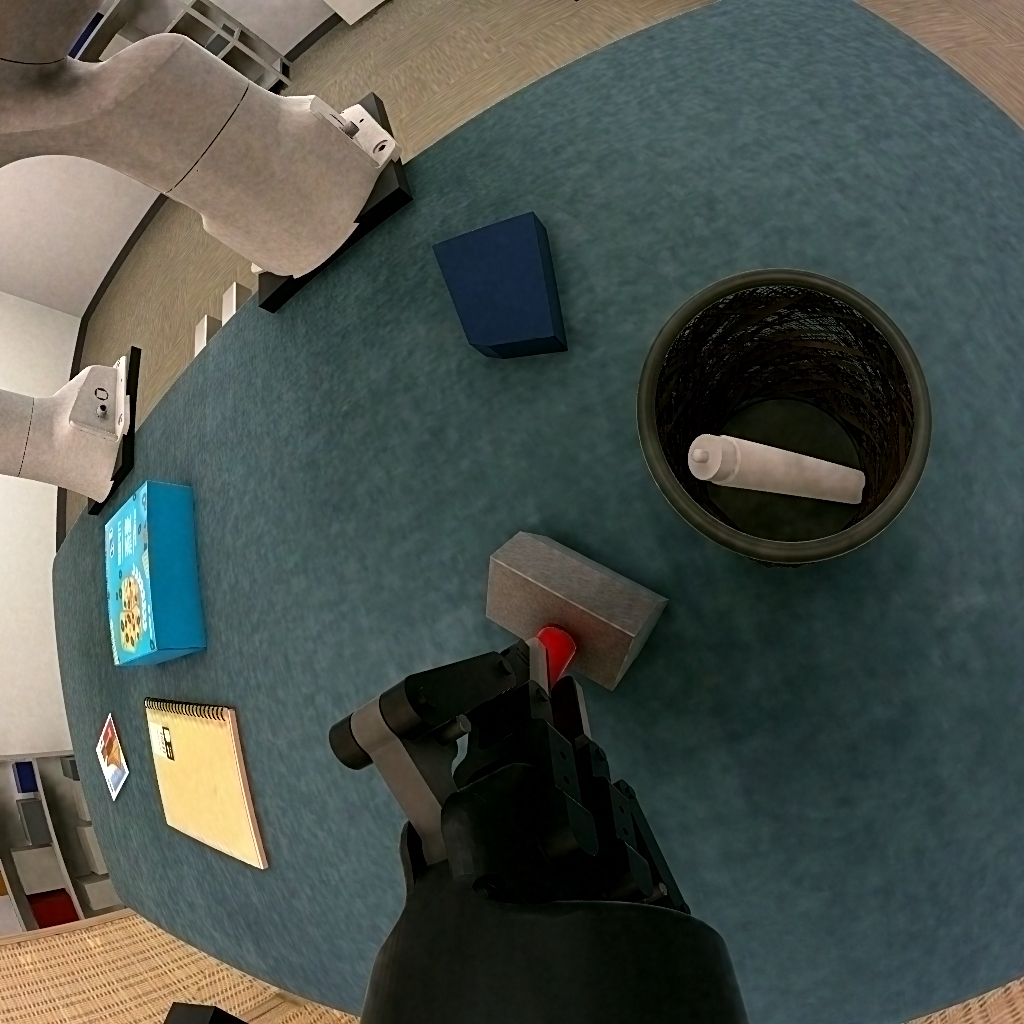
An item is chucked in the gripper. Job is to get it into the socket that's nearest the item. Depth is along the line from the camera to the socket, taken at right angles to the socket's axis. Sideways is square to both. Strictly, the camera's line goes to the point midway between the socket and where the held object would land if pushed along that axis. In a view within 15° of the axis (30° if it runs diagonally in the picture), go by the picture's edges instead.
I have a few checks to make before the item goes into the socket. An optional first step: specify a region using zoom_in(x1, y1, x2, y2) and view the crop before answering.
zoom_in(510, 580, 610, 680)
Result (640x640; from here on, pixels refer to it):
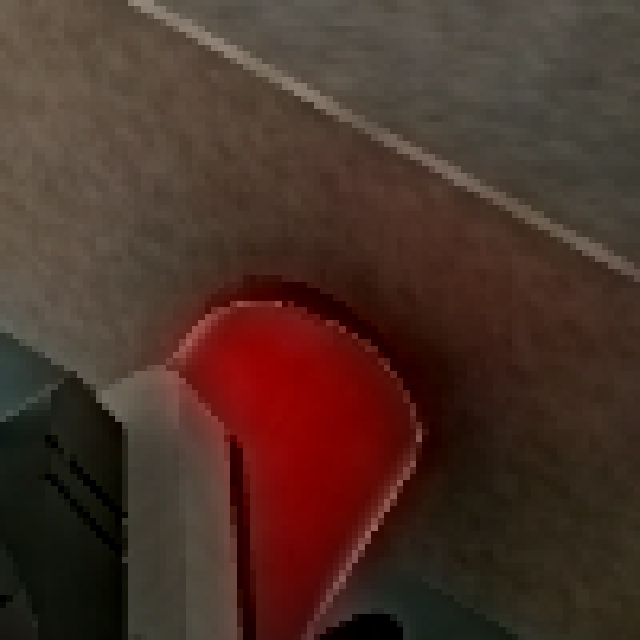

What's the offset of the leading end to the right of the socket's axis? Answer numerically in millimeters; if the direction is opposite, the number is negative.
+0.3

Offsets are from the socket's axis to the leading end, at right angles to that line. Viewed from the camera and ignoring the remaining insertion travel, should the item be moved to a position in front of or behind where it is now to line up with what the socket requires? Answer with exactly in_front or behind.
behind

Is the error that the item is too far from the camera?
No

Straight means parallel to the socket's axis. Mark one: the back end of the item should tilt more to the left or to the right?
left

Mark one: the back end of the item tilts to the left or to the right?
right
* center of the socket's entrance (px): (311, 381)
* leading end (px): (308, 389)
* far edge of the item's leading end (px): (258, 447)
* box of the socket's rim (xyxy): [200, 276, 425, 482]
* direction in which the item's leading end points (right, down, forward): [0.49, -0.50, 0.71]
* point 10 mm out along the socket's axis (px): (232, 471)
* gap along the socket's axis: 2.0 mm
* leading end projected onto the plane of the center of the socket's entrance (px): (323, 372)
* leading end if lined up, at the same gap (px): (295, 398)
